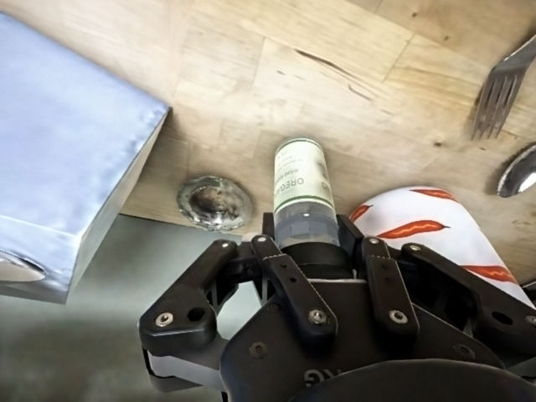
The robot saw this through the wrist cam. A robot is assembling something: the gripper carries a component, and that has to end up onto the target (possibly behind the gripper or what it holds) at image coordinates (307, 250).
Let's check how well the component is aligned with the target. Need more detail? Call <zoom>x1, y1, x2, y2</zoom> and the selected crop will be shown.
<zoom>230, 190, 360, 320</zoom>
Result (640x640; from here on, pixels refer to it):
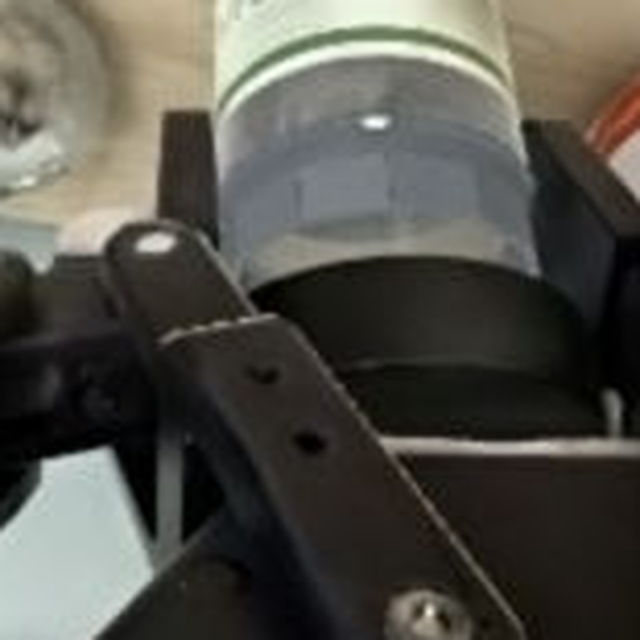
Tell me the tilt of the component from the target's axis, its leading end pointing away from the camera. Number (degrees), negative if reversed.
-1
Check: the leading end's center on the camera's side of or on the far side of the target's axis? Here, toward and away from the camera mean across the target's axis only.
camera's side
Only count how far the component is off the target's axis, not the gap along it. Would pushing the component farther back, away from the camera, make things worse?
No
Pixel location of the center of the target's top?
x=379, y=297
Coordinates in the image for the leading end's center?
x=388, y=356
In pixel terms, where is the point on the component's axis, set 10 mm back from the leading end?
x=397, y=430
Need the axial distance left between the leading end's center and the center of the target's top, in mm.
10.6 mm
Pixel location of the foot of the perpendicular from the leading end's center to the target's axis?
x=387, y=368
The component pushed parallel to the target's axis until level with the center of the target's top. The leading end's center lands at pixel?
x=380, y=284
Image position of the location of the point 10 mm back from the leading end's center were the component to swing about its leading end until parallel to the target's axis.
x=396, y=430
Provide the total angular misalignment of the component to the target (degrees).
1 degree
